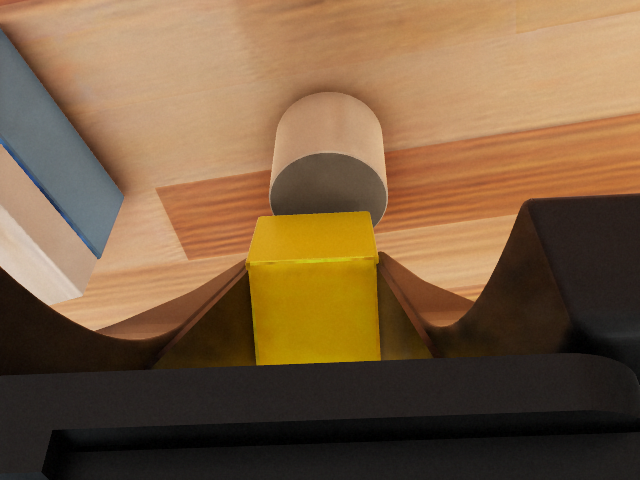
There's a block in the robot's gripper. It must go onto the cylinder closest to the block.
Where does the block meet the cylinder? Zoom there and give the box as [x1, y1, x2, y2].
[120, 80, 470, 430]
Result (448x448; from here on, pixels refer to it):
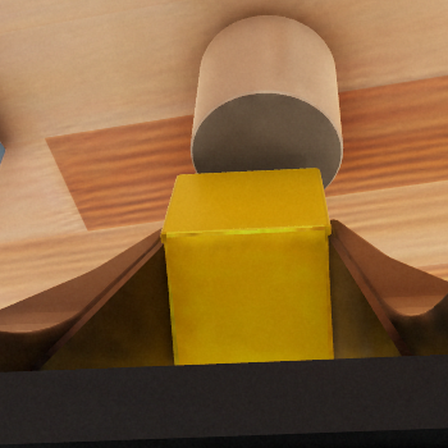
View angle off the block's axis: 24 degrees
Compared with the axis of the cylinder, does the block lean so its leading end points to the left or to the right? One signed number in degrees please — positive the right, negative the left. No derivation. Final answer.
0
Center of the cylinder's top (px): (266, 155)
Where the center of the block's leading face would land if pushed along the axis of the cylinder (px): (253, 211)
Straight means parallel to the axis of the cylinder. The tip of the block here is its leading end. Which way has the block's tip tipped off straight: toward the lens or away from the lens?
Away from the lens, by 20°.
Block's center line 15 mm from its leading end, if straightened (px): (250, 292)
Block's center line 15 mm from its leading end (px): (251, 271)
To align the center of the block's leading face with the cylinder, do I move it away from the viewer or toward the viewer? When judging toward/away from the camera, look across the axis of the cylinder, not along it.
Toward
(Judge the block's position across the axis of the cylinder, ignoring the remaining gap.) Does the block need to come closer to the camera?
Yes.
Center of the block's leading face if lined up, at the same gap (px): (266, 181)
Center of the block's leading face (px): (252, 238)
